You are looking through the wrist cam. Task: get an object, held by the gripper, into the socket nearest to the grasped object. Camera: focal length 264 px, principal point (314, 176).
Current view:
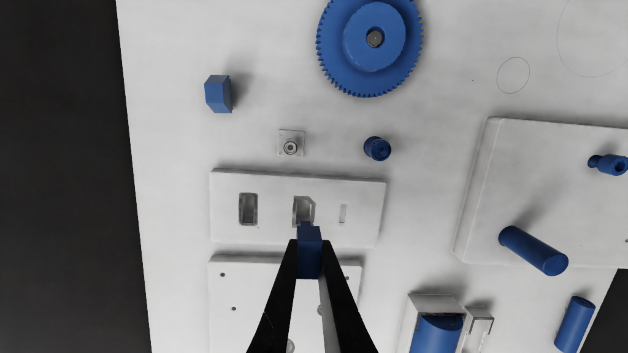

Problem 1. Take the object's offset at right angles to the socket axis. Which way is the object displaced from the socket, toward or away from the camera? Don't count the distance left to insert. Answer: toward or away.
away

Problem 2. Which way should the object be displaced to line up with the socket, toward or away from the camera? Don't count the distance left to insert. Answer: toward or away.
toward

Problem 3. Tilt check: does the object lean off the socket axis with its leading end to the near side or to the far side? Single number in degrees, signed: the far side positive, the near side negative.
0
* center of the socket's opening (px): (303, 212)
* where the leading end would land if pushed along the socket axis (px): (304, 214)
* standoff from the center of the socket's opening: 27.4 mm
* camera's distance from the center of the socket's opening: 18.1 cm
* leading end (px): (305, 234)
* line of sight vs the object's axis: 29°
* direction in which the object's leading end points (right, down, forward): [-0.08, -0.28, 0.96]
